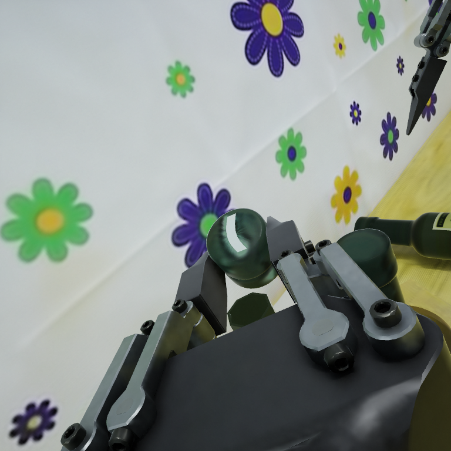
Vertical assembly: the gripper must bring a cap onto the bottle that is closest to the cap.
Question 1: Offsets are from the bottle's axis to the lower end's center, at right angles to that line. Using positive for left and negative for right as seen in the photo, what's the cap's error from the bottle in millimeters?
-16.0 mm
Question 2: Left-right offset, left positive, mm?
-16.0 mm
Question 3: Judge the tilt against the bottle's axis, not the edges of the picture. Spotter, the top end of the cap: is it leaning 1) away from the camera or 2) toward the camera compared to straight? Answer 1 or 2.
2
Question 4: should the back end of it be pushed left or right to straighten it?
right
